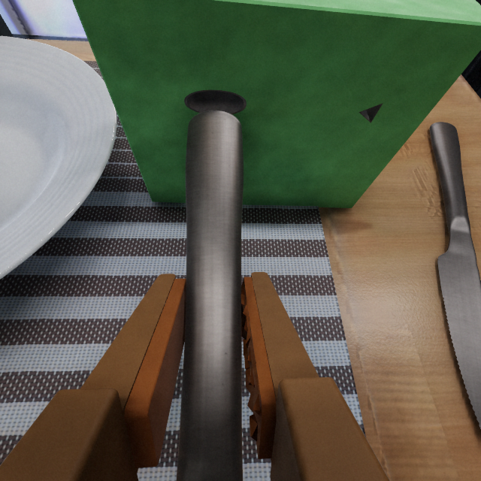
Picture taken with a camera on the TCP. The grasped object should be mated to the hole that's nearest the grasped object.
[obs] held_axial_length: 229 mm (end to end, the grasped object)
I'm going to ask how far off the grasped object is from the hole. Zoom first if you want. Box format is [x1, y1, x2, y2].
[100, 50, 340, 290]
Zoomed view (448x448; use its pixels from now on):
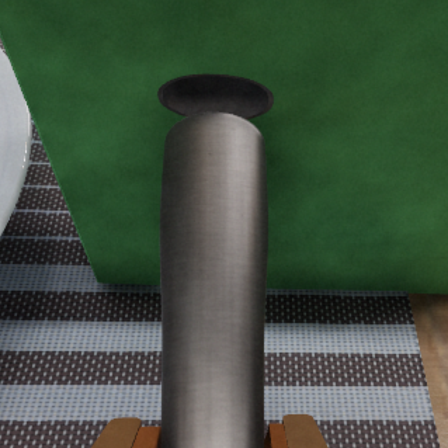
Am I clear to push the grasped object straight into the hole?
Yes. It's lined up and straight, so push it straight in.
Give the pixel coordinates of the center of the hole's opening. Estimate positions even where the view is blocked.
[216, 98]
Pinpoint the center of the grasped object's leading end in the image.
[216, 117]
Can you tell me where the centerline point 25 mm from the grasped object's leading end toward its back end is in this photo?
[214, 205]
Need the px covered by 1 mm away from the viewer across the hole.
4.5
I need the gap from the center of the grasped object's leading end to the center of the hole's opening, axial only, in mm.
7
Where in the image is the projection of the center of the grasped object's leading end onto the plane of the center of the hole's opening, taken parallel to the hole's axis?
[217, 95]
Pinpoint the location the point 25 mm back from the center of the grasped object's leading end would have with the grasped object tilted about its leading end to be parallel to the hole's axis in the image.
[211, 206]
